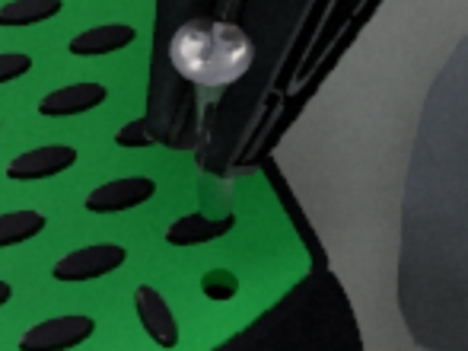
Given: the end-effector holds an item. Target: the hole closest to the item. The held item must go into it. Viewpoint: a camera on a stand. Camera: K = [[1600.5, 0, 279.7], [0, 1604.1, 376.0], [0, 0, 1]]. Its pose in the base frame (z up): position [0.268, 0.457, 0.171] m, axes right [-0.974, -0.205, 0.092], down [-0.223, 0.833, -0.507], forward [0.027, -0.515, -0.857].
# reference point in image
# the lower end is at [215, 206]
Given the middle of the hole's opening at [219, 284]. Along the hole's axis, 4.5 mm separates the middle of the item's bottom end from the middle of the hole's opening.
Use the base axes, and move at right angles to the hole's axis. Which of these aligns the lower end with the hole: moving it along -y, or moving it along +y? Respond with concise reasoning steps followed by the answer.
Move right ≈ 1.4 mm, along [-0.99, -0.14, 0.00]
Move farther from the camera ≈ -7.4 mm, along [0.14, -0.99, 0.00]
y: 1.4 × -0.14 + -7.4 × -0.99 = 7.1 mm
Answer: +y
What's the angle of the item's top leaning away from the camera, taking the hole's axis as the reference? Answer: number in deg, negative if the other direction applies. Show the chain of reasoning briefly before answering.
If it were straight, the item would be seen about 37° from end-on
It's seen about 30° from end-on
Its top leans 37 - 30 = 7° closer to the camera, so its lower end points farther from the camera
Answer: -7
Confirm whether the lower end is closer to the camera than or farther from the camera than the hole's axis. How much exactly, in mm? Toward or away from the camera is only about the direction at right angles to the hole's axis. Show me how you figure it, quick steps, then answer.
Lower end at [215, 206], hole at [219, 284]
Gap along the axis ≈ 4.5 mm
Pushed straight in, it lands at [213, 230]
Its miss has a component of 53.3 px farther from the camera
Scale that way ≈ 7.23 px/mm
Offset = 53.3 / 7.23 = 7.4 mm
Answer: 7.4 mm farther
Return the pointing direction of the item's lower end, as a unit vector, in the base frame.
[-0.04, -0.12, -0.99]
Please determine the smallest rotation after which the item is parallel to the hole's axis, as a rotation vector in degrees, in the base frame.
[7, -2, 0]
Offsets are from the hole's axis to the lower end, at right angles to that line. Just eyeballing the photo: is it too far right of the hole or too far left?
It's too far left.
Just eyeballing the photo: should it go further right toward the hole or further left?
It should go further right.
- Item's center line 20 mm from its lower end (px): [213, 106]
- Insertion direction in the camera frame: [-0.09, 0.51, 0.86]
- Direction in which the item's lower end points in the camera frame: [-0.03, 0.41, 0.91]
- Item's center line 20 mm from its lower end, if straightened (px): [227, 88]
